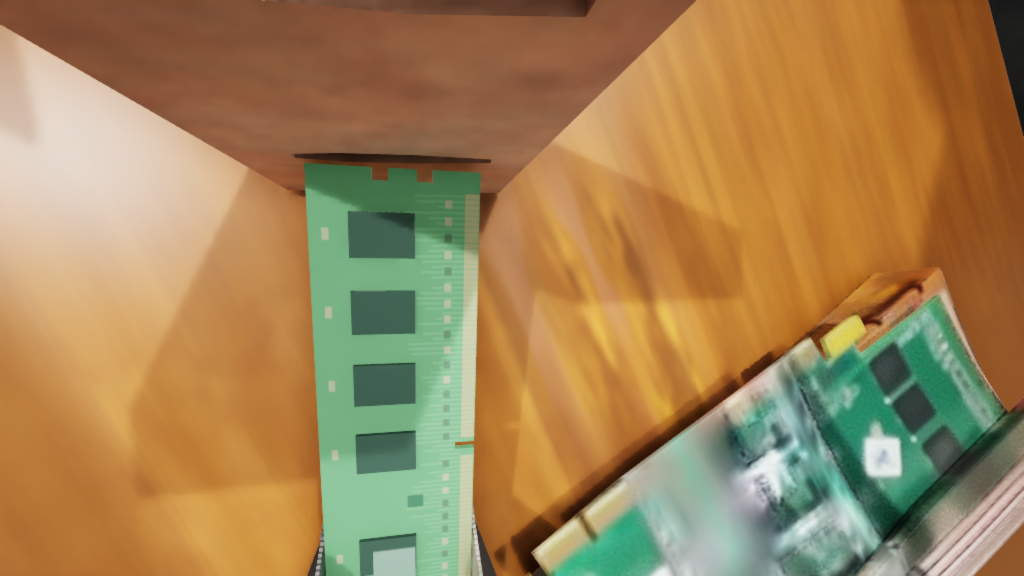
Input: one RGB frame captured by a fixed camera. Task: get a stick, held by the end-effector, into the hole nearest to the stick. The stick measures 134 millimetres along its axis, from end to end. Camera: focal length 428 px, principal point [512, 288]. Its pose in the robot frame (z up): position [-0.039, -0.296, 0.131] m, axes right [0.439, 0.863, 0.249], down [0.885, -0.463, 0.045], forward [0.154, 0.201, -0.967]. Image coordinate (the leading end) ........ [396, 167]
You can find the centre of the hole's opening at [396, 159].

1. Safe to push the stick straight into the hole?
No. Swing the stick's tail end 2.1 degrees right and 8.8 degrees closer to the camera, pivoting on its leading end. Move the stick 2.0 mm closer to the camera. Then guide it straight in.
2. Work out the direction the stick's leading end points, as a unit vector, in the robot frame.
[-0.87, 0.46, 0.15]
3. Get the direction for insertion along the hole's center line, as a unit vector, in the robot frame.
[-0.90, 0.43, 0.00]
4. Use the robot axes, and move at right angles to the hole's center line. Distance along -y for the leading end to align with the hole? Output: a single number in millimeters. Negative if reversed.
-0.1
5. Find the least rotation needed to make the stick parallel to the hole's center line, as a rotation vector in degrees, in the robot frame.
[-4, -8, 2]
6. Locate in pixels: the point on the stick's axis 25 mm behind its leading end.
[396, 304]
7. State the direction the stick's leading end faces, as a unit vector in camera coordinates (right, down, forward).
[0.05, -0.98, -0.19]
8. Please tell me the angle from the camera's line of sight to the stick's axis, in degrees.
86.1
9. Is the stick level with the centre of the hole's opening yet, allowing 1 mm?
Yes
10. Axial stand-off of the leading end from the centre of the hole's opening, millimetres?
1.0 mm
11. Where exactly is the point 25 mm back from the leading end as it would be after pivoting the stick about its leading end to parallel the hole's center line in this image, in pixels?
[401, 307]
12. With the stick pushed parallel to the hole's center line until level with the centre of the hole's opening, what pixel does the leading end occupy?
[396, 161]
